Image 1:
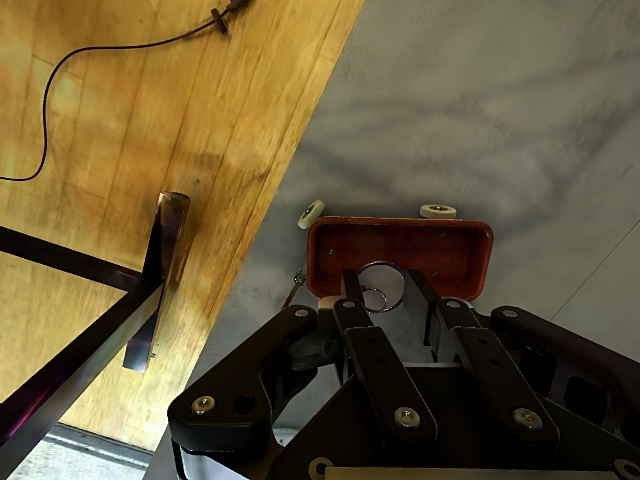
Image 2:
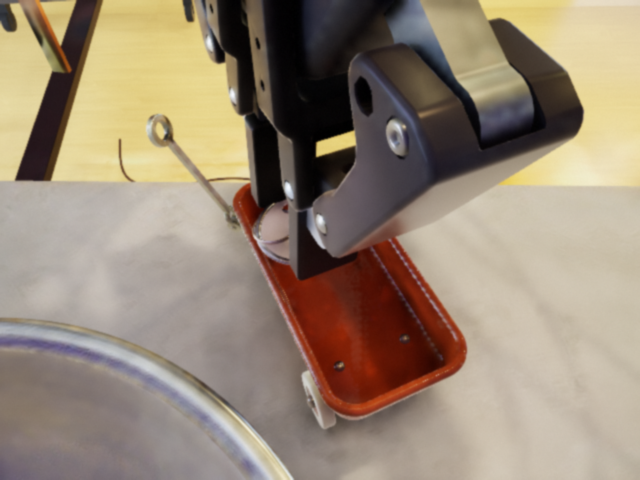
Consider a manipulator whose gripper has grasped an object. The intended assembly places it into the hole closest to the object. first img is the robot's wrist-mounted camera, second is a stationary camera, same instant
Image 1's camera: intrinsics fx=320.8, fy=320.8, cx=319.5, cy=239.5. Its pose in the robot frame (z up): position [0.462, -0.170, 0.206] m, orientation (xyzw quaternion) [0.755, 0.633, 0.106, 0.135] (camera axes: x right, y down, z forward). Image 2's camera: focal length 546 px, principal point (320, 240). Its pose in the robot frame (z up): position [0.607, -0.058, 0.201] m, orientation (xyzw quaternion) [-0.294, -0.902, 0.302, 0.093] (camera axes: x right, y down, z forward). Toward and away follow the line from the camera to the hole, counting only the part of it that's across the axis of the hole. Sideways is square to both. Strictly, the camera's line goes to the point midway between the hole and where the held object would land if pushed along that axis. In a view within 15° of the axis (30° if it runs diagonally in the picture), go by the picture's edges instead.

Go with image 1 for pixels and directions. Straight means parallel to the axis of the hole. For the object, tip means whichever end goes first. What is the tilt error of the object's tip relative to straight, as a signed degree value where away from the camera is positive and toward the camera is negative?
-2.4°

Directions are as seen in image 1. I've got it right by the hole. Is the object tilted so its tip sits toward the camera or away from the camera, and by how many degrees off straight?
Tip toward the camera, 2.4°

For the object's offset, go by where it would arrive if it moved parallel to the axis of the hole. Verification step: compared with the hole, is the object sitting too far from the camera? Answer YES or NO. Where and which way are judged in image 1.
YES

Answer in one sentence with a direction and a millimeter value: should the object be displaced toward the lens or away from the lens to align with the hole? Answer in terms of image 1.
It should be displaced 3 mm toward the lens.

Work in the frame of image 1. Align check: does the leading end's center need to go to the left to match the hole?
no

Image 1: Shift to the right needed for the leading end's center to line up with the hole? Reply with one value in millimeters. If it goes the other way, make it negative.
15
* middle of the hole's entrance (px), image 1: (398, 262)
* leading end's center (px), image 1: (376, 286)
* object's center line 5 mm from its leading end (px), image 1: (378, 291)
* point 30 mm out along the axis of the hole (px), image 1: (412, 289)
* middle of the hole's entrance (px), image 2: (338, 264)
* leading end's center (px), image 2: (299, 228)
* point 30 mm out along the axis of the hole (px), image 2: (340, 209)
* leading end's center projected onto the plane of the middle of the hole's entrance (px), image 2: (300, 247)
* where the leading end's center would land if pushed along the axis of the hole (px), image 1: (373, 277)

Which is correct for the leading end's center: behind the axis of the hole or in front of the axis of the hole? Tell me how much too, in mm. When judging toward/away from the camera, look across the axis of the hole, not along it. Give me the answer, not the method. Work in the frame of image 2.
behind, 8 mm

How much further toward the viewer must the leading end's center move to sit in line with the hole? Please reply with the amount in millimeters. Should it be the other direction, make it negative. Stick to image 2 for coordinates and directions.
8
